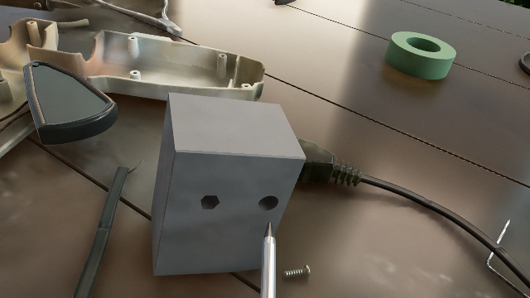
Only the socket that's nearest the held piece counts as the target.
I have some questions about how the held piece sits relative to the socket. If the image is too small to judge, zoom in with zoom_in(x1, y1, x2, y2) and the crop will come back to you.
zoom_in(220, 160, 340, 280)
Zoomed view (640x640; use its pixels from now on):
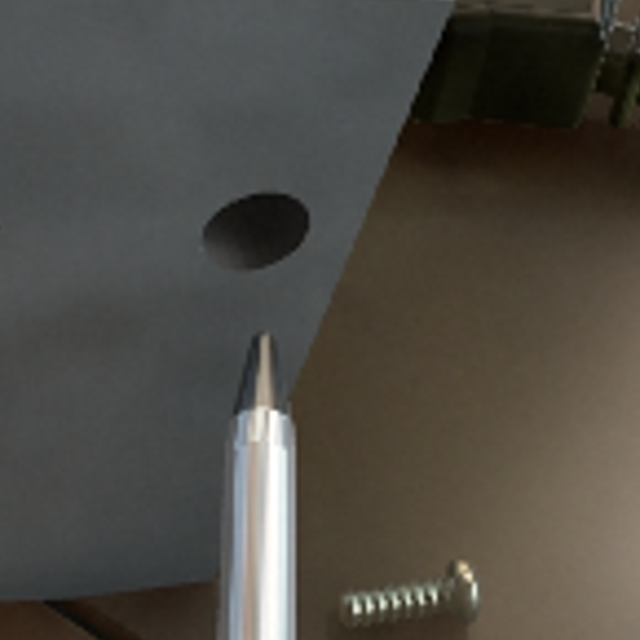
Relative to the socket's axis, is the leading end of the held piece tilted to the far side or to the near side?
far side
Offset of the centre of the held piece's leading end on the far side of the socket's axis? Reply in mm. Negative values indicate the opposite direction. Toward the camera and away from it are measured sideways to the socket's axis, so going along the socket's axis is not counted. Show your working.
Leading end at (263, 338), socket at (255, 232)
Gap along the axis ≈ 4.2 mm
Pushed straight in, it lands at (246, 287)
Its miss has a component of 49.8 px to the far side
Scale that way ≈ 10.44 px/mm
Offset = 49.8 / 10.44 = 4.8 mm
Final answer: 4.8
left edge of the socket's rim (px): (202, 250)
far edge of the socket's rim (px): (267, 267)
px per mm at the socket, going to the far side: 10.7
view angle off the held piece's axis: 50°
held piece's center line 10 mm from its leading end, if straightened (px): (305, 468)
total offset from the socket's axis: 5.0 mm
